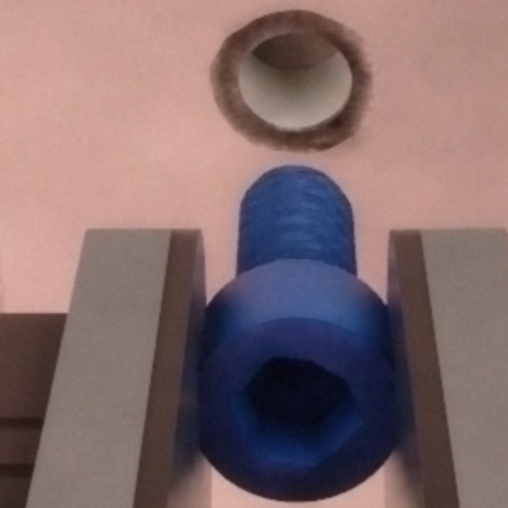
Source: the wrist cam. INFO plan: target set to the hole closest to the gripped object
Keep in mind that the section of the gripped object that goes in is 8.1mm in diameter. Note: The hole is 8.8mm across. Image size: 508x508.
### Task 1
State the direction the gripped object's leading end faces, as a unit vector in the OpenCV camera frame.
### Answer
[0.02, -0.44, 0.90]
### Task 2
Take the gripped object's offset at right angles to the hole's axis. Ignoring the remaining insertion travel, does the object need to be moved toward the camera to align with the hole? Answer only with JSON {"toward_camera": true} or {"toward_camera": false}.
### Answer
{"toward_camera": true}
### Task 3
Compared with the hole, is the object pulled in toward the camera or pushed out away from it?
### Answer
Pushed out
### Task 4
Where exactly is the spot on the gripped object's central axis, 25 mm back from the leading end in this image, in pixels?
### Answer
(296, 388)
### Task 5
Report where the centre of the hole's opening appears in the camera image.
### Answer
(294, 83)
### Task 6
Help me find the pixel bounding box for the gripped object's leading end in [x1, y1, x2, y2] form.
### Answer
[239, 164, 352, 268]
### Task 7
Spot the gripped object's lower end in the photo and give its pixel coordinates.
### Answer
(296, 217)
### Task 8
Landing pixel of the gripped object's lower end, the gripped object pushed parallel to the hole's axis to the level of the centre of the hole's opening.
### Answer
(294, 105)
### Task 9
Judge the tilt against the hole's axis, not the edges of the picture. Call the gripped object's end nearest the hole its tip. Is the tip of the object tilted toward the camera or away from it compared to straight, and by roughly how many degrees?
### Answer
Away from the camera, 10°
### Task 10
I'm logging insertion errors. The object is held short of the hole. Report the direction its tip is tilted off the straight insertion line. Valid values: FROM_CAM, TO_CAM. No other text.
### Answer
FROM_CAM
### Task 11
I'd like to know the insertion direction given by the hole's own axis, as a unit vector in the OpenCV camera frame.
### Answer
[0.02, -0.59, 0.81]
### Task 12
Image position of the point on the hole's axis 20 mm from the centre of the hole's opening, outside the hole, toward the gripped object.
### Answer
(296, 228)
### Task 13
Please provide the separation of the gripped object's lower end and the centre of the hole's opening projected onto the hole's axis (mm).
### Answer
15.7 mm
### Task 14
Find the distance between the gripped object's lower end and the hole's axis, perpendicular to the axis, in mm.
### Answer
2.0 mm
